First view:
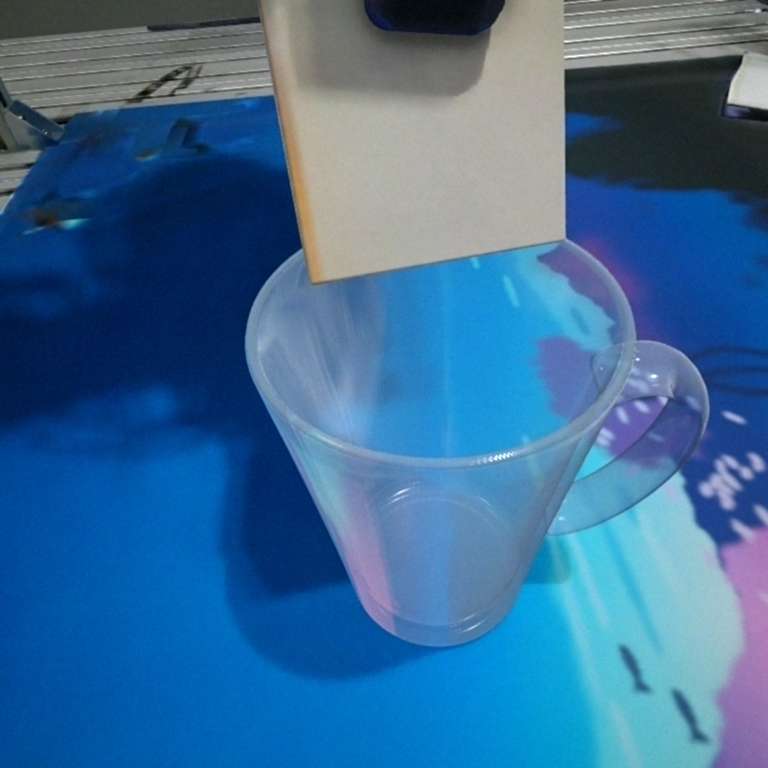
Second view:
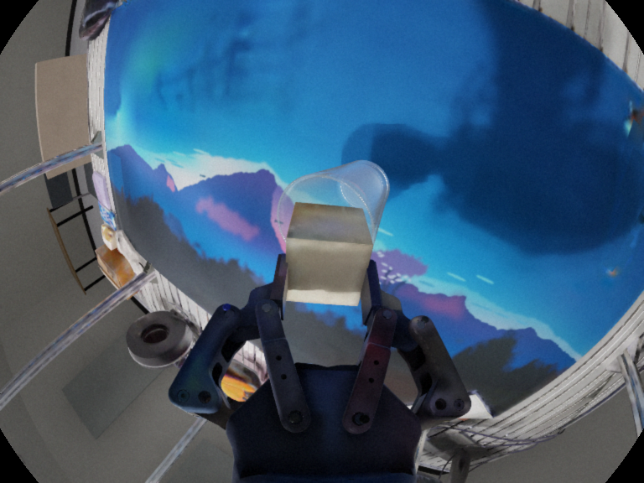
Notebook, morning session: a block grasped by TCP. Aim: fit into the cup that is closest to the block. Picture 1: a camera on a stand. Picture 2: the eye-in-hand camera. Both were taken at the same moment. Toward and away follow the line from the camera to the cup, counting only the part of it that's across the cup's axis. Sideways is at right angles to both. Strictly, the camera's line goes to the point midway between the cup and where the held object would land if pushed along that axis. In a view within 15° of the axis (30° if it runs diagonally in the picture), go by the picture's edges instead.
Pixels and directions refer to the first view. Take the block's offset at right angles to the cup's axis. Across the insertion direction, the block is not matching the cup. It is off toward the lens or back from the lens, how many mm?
Back from the lens, 8 mm.
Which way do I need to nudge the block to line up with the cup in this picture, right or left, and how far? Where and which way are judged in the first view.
Right, 5 mm
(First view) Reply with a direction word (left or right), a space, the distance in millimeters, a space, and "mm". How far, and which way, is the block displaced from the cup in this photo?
left 5 mm
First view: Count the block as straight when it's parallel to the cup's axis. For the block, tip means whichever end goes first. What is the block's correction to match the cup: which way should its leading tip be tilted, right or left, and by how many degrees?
Left, 5.4 degrees
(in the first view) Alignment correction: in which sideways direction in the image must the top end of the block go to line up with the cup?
Right
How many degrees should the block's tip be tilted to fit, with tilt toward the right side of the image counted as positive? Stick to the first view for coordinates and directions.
-5.4°
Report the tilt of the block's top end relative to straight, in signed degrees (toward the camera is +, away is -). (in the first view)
-22.9°
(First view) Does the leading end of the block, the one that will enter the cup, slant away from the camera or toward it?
toward
